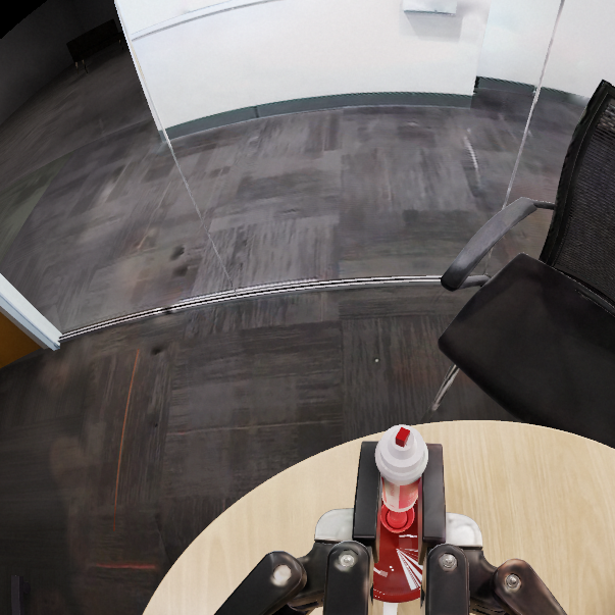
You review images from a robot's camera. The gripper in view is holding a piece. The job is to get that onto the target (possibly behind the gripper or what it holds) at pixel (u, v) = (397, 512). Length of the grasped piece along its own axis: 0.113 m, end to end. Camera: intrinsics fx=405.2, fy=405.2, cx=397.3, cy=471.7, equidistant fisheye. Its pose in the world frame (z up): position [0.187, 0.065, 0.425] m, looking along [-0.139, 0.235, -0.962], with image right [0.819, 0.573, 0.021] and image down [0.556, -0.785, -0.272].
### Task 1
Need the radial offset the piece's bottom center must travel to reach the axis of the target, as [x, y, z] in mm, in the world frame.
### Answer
[4.4, -8.0, 0.0]

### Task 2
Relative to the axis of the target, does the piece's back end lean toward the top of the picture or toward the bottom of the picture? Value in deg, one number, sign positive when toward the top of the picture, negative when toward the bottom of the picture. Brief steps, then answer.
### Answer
Bottom at (399, 495)
50 mm back along its center line: (400, 477)
If it were straight, that would be at (402, 469)
The difference has a component of 8.7 px toward the bottom of the picture
At about 2.35 px/mm, that's 8.7 / 2.35 = 3.7 mm
Its back end leans asin(3.7 / 50) = 4° that way, so its bottom points toward the top of the picture
So: -4

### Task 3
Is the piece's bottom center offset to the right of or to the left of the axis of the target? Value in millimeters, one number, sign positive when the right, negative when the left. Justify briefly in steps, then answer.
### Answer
Bottom at (399, 495), target at (397, 512)
Gap along the axis ≈ 2.0 mm
Pushed straight on, it lands at (399, 496)
Its miss has a component of 1.7 px to the right
Scale that way ≈ 1.88 px/mm
Offset = 1.7 / 1.88 = 0.9 mm
So: 0.9

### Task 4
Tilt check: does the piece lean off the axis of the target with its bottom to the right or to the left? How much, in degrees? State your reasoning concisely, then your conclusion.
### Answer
Bottom at (399, 495)
50 mm back along its center line: (400, 477)
If it were straight, that would be at (402, 469)
The difference has a component of 2.1 px to the left
At about 2.44 px/mm, that's 2.1 / 2.44 = 0.9 mm
Its back end leans asin(0.9 / 50) = 1° that way, so its bottom points to the right
So: right, 1°

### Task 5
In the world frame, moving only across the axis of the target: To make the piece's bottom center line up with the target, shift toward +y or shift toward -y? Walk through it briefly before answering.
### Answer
Move to the right ≈ -0.9 mm, along [0.82, 0.57, 0.00]
Move toward the bottom of the picture ≈ 9.1 mm, along [0.57, -0.82, 0.00]
y: -0.9 × 0.57 + 9.1 × -0.82 = -8.0 mm
So: -y

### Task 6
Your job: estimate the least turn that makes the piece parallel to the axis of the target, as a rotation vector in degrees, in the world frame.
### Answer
[-4, -2, 0]

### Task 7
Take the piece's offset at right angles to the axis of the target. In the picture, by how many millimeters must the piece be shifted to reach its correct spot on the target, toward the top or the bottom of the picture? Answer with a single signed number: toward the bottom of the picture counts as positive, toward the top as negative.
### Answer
+9.1 mm

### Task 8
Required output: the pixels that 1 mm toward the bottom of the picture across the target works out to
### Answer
1.9

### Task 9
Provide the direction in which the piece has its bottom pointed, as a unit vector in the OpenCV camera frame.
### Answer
[0.00, 0.20, 0.98]

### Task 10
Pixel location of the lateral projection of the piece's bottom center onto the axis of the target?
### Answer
(397, 512)

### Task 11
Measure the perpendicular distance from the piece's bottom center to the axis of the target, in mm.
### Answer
9.1 mm
